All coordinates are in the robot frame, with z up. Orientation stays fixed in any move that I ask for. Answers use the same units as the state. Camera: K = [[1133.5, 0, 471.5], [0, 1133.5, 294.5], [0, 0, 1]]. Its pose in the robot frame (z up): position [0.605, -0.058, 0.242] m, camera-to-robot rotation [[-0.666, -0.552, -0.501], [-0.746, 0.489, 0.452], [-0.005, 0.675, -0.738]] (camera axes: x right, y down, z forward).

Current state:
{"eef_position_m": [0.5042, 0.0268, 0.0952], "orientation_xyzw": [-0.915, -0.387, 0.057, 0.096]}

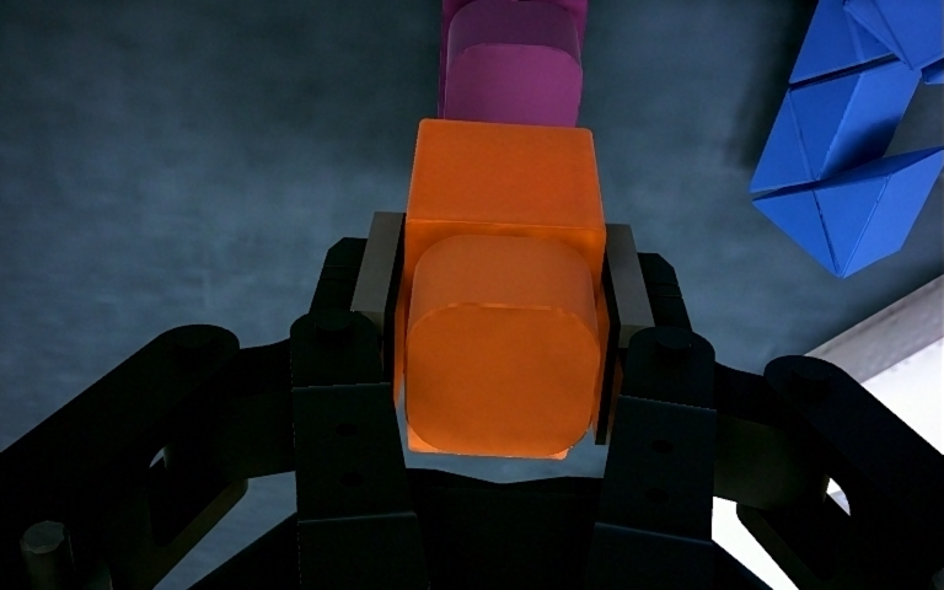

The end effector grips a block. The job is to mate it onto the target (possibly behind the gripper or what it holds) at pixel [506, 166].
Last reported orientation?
[-0.915, -0.387, 0.057, 0.096]
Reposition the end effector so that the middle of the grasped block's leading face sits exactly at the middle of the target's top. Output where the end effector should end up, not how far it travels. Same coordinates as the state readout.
[0.5012, 0.0260, 0.0581]
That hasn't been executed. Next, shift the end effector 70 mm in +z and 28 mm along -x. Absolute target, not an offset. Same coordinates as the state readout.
[0.4762, 0.0268, 0.1652]
